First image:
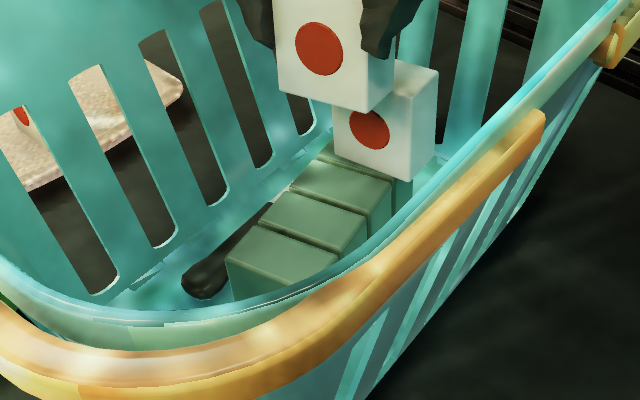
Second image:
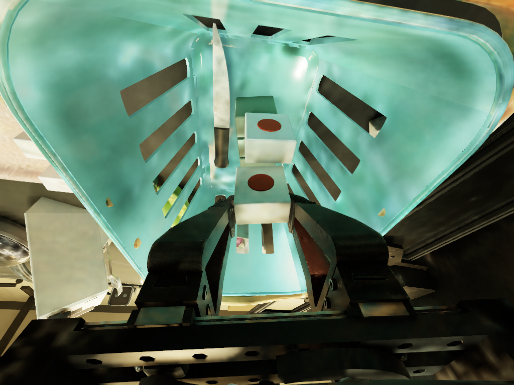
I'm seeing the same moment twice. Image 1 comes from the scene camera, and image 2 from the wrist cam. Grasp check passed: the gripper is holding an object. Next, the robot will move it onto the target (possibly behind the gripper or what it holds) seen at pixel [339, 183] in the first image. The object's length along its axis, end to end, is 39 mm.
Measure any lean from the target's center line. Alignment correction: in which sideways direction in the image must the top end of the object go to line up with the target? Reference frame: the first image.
Left
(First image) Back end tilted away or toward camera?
away
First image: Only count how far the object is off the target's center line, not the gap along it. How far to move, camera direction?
2 mm toward the camera.
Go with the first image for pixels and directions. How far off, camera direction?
2 mm too far from the camera.
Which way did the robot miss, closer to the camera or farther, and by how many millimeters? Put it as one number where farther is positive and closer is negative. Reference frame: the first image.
+2 mm
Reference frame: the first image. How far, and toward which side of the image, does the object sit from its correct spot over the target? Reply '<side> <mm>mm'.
right 1mm
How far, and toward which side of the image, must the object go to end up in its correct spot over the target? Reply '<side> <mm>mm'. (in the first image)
left 1mm
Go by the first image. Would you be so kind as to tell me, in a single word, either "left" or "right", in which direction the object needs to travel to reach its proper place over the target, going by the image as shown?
left
